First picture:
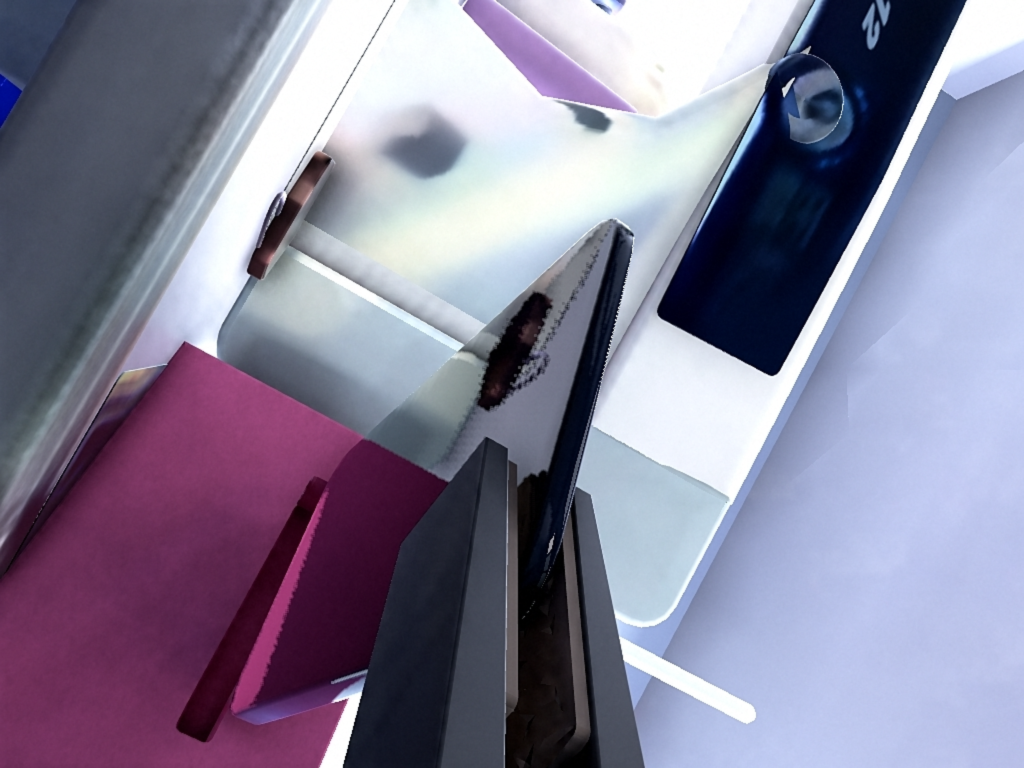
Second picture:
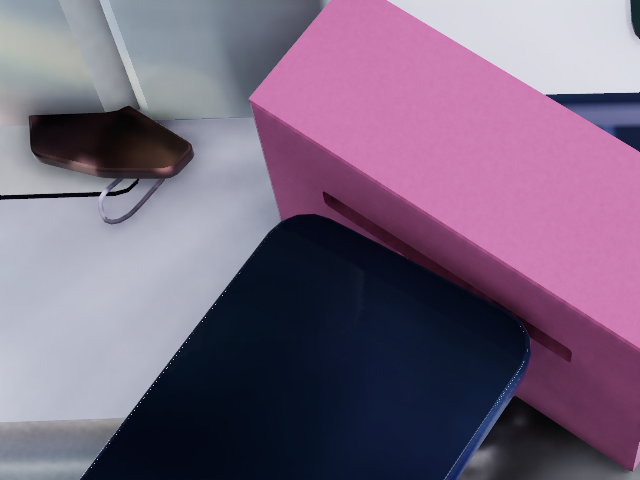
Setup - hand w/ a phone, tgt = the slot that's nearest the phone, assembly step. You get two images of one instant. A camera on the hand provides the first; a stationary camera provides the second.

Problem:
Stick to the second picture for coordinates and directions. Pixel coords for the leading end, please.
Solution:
[418, 268]
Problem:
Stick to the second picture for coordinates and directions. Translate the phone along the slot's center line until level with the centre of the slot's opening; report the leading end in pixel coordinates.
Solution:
[427, 256]
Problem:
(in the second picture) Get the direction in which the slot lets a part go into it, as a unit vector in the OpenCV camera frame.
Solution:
[0.60, -0.75, 0.27]
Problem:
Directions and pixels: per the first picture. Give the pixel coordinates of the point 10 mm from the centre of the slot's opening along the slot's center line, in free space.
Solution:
[273, 584]
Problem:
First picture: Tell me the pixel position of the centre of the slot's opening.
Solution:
[266, 595]
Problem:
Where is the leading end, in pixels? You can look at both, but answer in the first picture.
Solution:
[296, 583]
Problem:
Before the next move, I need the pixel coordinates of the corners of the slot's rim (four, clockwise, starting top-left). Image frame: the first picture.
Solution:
[312, 474], [341, 489], [209, 745], [172, 728]
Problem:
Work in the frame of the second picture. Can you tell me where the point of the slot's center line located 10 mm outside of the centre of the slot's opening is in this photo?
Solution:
[423, 301]
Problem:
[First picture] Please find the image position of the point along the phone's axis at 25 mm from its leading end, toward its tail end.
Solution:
[323, 564]
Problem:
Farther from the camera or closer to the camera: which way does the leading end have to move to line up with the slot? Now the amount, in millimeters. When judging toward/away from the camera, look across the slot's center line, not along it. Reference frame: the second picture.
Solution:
4.2 mm farther
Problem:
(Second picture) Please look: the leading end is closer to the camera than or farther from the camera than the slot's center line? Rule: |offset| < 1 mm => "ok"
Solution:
Closer
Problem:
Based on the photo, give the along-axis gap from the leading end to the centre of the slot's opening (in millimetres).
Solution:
4.6
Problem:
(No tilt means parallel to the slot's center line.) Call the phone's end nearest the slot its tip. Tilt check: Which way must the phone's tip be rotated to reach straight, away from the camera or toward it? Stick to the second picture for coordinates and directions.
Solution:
The tip must be rotated 7.1° toward the camera.
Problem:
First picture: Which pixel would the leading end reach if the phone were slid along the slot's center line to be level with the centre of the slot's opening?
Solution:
[292, 588]
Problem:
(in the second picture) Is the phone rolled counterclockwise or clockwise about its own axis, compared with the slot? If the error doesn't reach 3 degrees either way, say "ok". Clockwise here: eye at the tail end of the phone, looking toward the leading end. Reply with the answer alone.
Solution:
Counterclockwise
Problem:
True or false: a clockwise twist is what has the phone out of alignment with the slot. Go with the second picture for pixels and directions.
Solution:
False
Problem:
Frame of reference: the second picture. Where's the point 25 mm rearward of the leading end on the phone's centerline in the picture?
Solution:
[369, 336]
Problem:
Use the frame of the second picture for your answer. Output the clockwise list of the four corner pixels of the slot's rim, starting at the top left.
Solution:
[321, 188], [572, 350], [570, 363], [325, 204]
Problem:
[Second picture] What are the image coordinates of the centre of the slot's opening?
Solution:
[444, 274]
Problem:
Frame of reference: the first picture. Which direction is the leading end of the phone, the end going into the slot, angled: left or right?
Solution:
left
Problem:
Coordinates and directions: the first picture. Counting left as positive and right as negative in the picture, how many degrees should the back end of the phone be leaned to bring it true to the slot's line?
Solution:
4.8°
